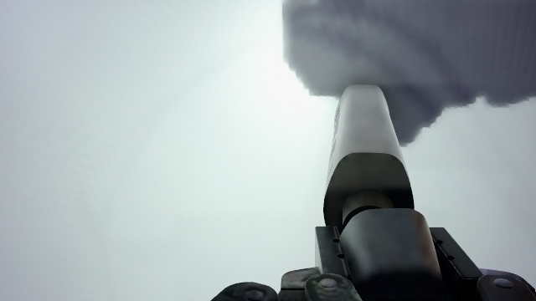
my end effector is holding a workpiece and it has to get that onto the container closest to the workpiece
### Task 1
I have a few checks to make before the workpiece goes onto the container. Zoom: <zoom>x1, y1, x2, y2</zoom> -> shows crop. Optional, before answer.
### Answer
<zoom>240, 111, 430, 301</zoom>
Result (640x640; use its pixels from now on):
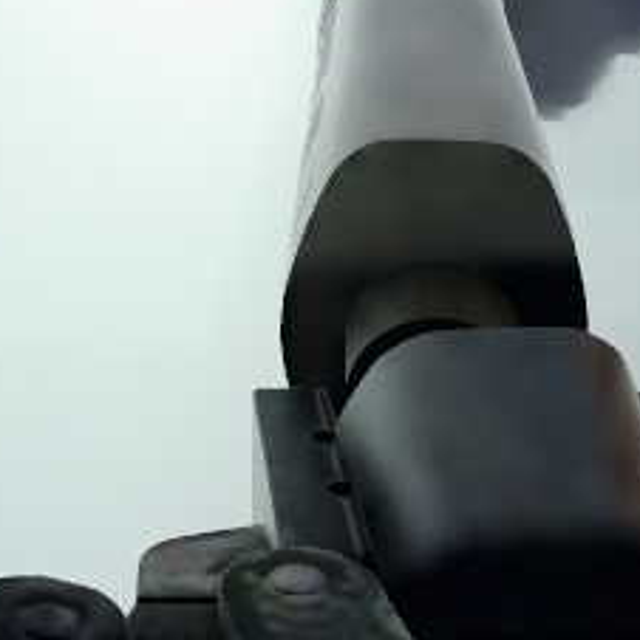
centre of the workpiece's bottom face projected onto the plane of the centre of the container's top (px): (473, 448)
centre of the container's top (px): (437, 399)

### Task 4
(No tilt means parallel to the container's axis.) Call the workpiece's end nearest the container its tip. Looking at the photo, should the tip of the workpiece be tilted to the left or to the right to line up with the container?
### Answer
To the right.

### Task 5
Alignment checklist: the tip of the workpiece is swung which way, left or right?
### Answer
left

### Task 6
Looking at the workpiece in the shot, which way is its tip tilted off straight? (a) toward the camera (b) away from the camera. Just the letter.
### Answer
a

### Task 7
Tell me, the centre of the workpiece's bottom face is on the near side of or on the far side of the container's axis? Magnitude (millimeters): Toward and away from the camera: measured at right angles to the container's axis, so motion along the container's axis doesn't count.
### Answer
far side, 6 mm
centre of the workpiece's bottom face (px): (479, 494)
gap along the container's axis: 8 mm
